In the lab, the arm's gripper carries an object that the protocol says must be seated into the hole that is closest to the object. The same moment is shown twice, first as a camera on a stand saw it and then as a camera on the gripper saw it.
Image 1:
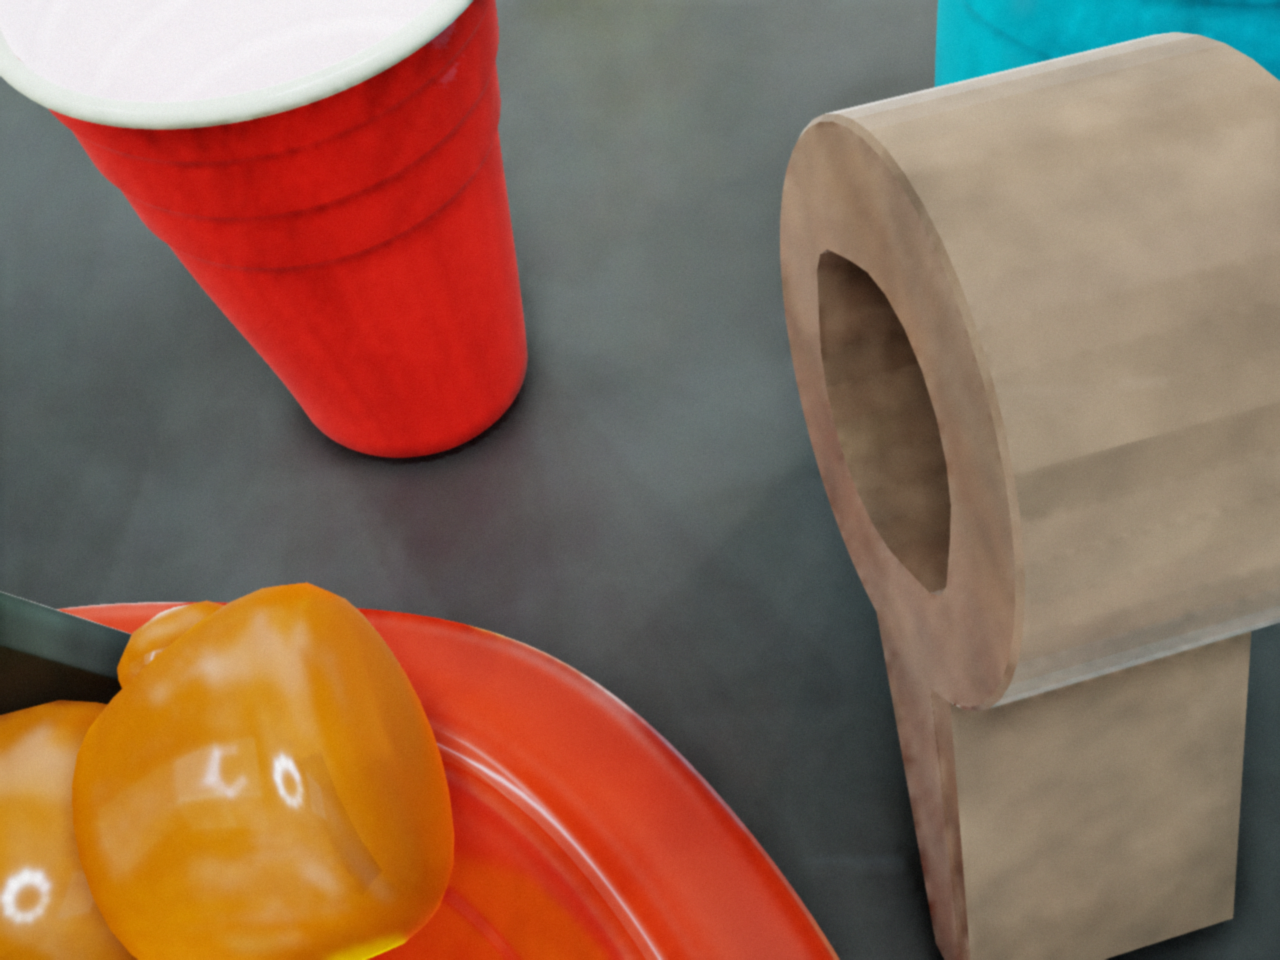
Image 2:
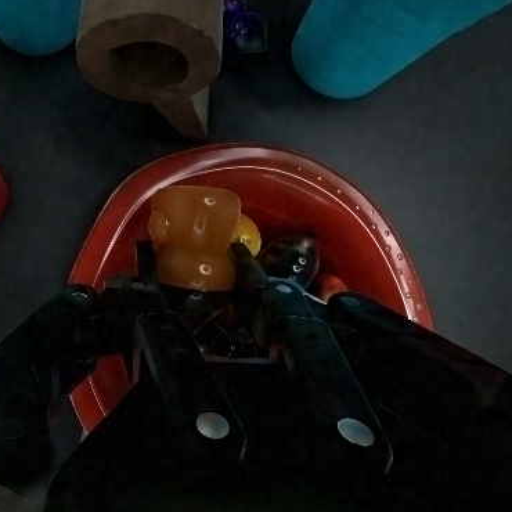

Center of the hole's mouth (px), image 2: [146, 66]
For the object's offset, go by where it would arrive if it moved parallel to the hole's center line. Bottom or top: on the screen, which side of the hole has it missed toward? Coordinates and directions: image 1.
bottom
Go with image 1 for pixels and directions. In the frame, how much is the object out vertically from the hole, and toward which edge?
18 mm, toward the bottom edge
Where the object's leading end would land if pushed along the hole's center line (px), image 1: [973, 569]
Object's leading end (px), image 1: [399, 731]
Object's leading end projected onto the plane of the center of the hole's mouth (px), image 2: [200, 66]
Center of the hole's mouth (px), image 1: [877, 419]
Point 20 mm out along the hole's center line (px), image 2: [143, 105]
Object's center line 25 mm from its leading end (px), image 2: [191, 246]
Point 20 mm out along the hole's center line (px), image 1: [708, 464]
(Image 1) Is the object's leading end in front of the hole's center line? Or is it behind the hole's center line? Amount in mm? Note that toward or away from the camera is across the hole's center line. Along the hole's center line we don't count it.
17 mm in front
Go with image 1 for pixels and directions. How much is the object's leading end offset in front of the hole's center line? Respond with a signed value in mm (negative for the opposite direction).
17
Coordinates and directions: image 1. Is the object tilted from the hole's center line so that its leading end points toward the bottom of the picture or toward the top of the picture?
Up
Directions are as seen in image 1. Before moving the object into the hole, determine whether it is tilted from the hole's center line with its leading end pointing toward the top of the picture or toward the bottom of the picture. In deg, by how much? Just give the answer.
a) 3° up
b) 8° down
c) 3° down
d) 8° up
d
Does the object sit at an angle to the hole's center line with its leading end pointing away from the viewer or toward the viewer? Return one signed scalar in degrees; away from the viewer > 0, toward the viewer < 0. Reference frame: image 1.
-9
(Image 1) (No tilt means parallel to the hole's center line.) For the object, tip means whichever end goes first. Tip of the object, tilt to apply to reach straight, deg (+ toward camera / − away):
-9°
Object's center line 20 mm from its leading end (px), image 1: [208, 814]
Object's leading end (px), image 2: [194, 187]
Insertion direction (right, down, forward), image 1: [0.96, -0.26, 0.11]
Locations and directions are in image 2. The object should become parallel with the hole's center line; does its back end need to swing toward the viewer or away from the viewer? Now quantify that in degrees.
12° toward
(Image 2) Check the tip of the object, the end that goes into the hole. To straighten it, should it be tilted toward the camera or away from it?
Away from it
